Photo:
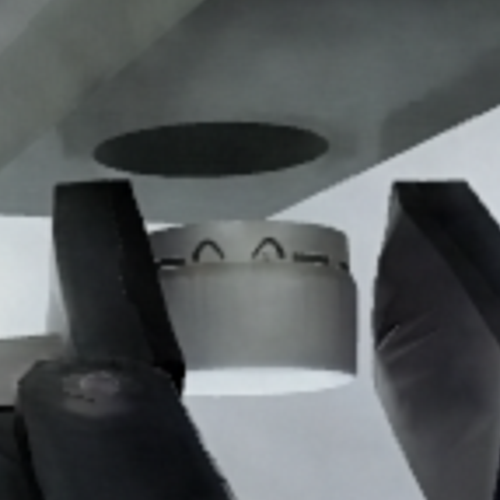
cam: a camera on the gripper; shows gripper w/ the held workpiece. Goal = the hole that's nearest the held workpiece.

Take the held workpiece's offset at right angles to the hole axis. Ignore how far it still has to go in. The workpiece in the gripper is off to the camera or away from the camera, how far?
To the camera, 7 mm.
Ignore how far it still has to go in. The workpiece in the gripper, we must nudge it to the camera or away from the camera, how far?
Away from the camera, 7 mm.
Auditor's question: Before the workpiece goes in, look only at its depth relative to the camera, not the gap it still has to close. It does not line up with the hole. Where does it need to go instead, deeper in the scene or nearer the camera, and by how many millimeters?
Deeper in the scene, 7 mm
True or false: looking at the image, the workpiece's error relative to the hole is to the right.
True
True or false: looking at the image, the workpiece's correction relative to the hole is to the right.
False
